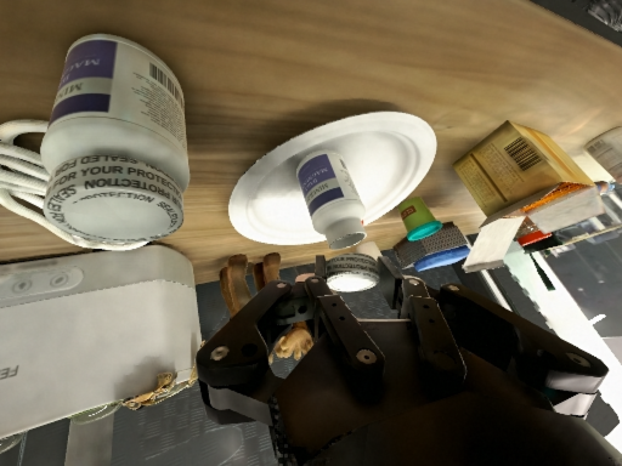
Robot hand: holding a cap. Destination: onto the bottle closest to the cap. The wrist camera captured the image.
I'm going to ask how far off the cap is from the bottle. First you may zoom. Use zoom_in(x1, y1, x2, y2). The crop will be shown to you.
zoom_in(280, 210, 410, 340)
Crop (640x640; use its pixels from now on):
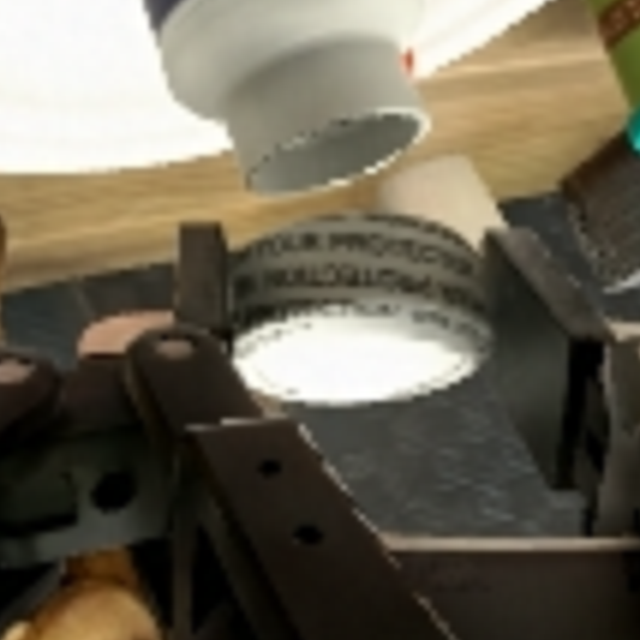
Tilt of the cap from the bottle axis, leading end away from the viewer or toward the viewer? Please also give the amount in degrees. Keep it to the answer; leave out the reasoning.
away, 14 degrees
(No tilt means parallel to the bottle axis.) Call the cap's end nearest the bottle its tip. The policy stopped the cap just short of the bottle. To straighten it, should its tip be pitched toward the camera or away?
Its tip should be pitched toward the camera.
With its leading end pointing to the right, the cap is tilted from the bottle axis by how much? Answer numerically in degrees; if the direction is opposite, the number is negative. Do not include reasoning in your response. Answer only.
+12
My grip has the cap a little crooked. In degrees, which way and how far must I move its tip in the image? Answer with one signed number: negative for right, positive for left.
12°
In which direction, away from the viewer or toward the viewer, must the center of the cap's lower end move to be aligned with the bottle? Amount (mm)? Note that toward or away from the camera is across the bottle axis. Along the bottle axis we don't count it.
Unclear from this view: somewhere between 3.0 mm toward and 11.0 mm away. I'd look again from closer, or from another side.
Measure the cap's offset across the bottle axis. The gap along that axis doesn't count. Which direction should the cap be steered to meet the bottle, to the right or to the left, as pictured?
It should be steered to the right.
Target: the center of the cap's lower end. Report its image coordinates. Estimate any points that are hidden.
[347, 267]
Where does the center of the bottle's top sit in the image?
[337, 156]
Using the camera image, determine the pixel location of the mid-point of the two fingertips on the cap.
[346, 282]
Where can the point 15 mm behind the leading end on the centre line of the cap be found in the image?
[358, 358]
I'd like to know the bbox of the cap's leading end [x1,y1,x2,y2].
[223, 205, 475, 317]
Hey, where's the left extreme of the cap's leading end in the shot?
[226, 284]
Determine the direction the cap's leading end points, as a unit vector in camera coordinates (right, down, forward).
[-0.01, -0.83, 0.56]
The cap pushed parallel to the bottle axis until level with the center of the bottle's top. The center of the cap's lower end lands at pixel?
[308, 159]
